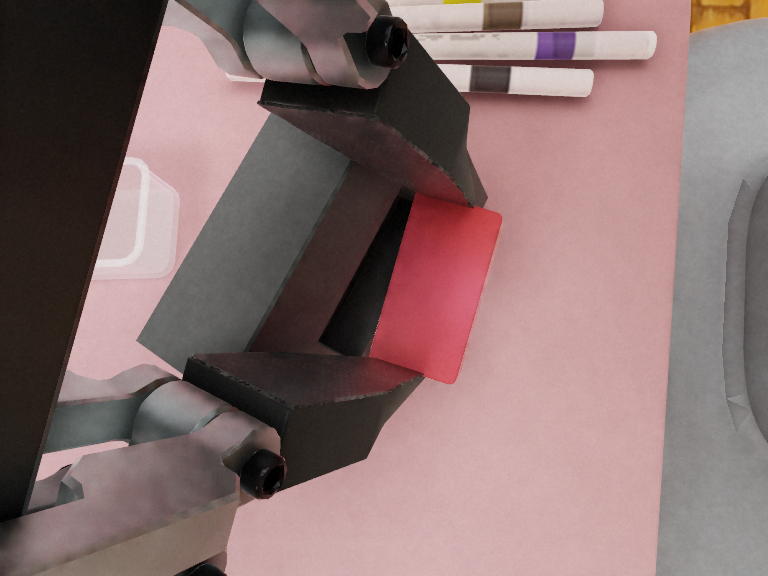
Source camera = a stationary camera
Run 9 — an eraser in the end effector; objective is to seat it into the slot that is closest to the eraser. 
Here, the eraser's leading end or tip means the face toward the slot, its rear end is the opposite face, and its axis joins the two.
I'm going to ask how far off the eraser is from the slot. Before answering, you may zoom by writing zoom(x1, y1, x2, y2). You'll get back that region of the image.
zoom(230, 120, 580, 470)
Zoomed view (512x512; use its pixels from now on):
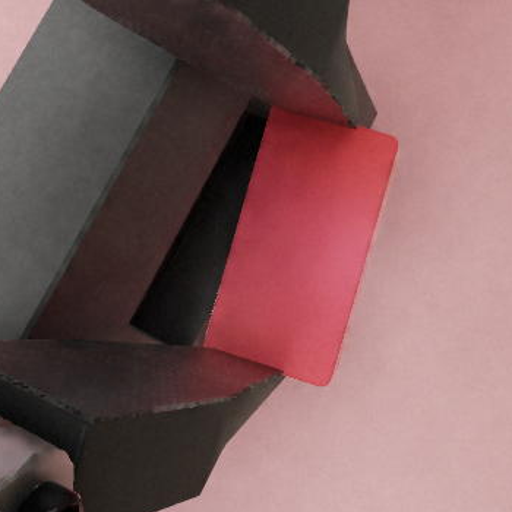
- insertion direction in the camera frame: [-0.80, -0.36, 0.49]
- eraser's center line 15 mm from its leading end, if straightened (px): (324, 261)
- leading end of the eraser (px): (245, 228)
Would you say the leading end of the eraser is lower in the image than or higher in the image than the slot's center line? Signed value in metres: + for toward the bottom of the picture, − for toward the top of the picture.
0.000
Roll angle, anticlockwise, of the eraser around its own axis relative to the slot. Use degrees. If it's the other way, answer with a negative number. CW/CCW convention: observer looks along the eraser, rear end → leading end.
13
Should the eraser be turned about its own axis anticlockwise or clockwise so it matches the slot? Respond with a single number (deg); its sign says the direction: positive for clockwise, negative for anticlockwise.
13
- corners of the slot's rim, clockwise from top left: (264, 73), (304, 133), (186, 355), (126, 327)
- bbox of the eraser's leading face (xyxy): [199, 98, 286, 350]
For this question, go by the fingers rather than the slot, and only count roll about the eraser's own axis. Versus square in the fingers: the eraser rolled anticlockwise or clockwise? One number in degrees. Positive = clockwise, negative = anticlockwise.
0
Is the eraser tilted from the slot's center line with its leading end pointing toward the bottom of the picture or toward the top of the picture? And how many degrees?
7 deg down
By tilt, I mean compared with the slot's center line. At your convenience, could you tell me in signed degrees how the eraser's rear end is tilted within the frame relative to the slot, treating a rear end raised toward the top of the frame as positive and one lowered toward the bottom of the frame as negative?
+7°
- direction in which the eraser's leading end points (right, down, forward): [-0.94, -0.27, 0.22]
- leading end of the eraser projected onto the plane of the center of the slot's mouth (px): (224, 219)
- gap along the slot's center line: 0.004 m
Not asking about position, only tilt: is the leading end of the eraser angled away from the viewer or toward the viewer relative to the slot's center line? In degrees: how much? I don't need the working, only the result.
17 deg toward
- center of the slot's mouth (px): (223, 221)
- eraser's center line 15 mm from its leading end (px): (334, 253)
